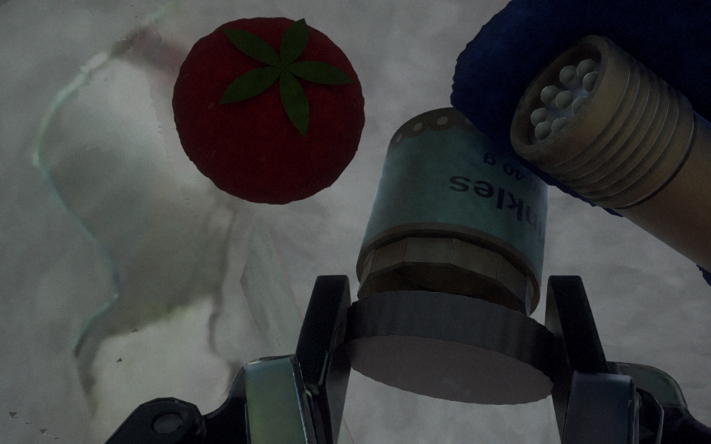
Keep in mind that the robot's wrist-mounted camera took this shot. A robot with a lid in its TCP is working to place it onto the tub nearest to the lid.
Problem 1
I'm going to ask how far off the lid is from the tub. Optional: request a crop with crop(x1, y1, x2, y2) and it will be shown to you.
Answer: crop(301, 34, 711, 444)
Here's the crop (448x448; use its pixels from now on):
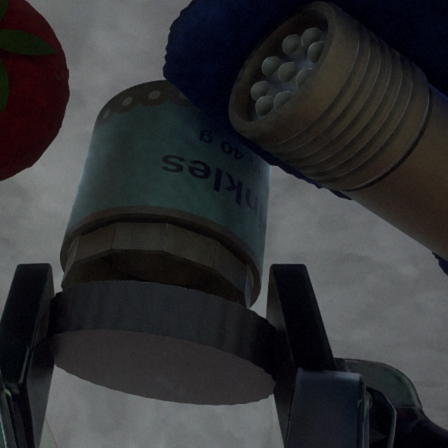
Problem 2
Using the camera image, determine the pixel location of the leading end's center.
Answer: x=162, y=326
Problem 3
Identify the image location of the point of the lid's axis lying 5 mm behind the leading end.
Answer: x=159, y=348
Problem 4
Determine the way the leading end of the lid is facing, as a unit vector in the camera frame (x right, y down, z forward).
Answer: [0.20, -0.88, 0.44]
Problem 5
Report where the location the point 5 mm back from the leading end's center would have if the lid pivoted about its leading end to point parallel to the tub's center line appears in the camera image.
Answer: x=158, y=347
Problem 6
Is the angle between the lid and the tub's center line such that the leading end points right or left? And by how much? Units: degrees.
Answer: Left, 0.9 degrees
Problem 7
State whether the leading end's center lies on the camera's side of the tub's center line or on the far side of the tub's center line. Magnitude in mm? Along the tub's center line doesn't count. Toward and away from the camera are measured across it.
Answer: Camera's side, 7.1 mm
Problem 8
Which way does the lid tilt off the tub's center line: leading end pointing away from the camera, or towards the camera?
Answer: Towards
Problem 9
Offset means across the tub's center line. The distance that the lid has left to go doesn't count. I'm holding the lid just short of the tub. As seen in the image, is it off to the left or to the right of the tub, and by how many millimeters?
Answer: To the right, 2.8 mm
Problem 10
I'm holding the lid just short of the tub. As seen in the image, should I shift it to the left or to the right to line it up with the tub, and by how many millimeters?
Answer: To the left, 2.8 mm
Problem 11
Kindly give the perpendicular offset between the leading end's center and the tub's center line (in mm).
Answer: 7.6 mm
